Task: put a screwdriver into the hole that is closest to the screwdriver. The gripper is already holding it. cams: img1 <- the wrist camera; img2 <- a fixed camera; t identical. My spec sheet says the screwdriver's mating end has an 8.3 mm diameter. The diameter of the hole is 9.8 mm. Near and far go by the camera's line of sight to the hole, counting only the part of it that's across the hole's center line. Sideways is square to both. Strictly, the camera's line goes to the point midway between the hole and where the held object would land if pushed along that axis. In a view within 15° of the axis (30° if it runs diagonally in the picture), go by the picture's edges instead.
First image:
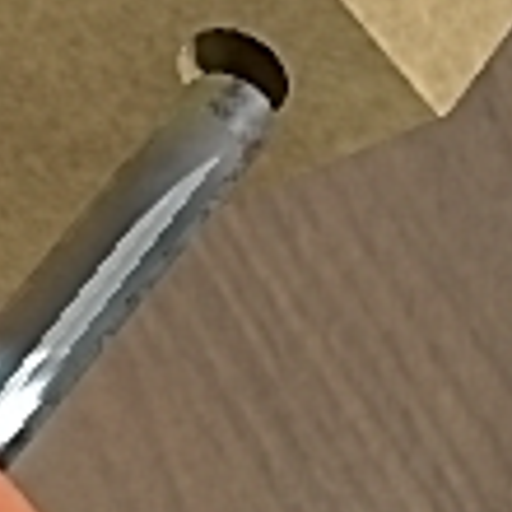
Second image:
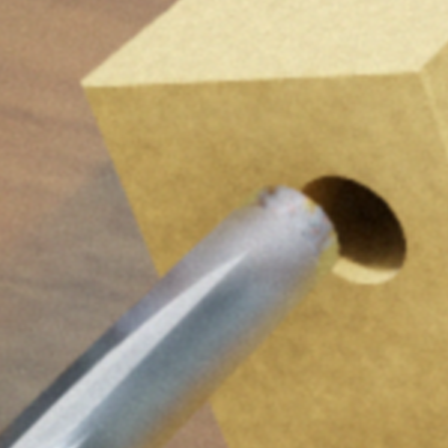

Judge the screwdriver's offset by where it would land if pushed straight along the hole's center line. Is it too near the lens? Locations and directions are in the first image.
Yes
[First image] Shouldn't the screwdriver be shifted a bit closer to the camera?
No
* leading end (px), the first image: [228, 112]
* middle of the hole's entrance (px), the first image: [232, 75]
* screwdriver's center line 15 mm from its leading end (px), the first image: [132, 230]
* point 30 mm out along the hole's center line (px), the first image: [47, 309]
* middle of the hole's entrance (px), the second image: [350, 230]
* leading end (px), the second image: [291, 231]
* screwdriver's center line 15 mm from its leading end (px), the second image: [180, 342]
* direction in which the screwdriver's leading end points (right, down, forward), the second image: [0.37, -0.52, 0.77]
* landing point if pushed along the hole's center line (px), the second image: [336, 185]
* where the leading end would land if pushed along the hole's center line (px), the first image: [269, 60]
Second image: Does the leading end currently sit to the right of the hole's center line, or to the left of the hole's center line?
left
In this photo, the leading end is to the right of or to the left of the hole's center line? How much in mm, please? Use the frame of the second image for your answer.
left, 3.1 mm
